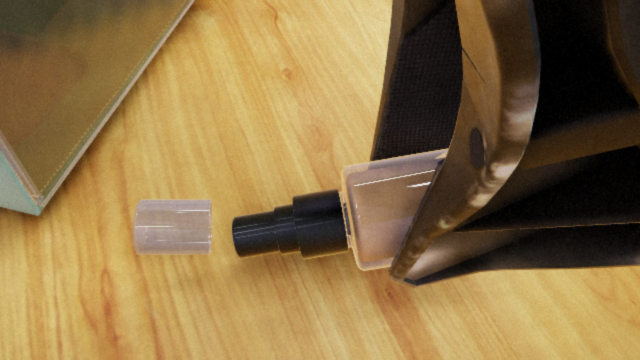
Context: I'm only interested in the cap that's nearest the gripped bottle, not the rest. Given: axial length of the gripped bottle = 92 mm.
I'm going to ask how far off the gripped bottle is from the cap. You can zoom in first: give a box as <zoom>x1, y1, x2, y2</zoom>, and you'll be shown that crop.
<zoom>180, 110, 420, 350</zoom>
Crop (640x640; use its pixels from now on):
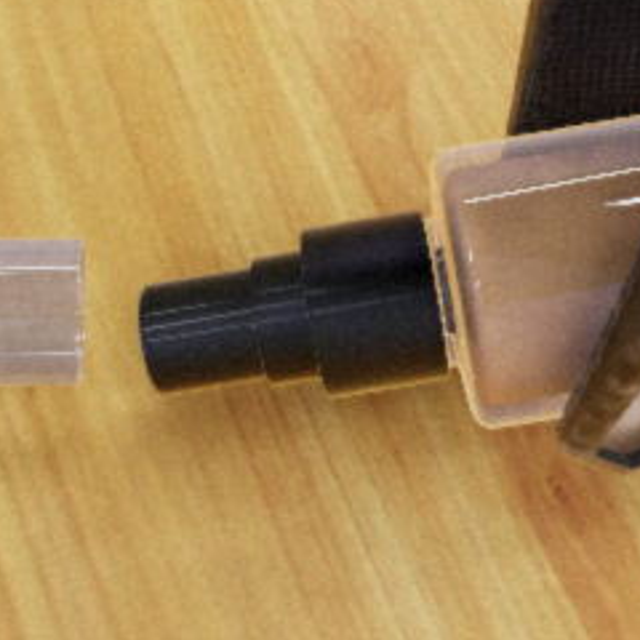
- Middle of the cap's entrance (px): [82, 311]
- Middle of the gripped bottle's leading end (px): [151, 340]
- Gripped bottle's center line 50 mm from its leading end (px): [528, 276]
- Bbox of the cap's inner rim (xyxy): [77, 245, 86, 378]
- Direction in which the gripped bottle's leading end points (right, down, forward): [-0.99, 0.17, 0.00]
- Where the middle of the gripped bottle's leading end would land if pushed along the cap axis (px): [79, 341]

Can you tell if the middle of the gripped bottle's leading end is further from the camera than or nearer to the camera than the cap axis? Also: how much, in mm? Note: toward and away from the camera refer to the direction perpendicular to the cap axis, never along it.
Hard to tell from this view: somewhere between 20.0 mm nearer and 7.0 mm further. I'd look again from closer, or from another side.

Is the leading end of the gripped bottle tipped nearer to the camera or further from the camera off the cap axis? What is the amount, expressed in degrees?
Further, 12.9 degrees

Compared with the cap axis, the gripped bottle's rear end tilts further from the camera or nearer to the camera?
Nearer

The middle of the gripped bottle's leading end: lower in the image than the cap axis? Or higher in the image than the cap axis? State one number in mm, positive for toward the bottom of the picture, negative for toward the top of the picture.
+3.8
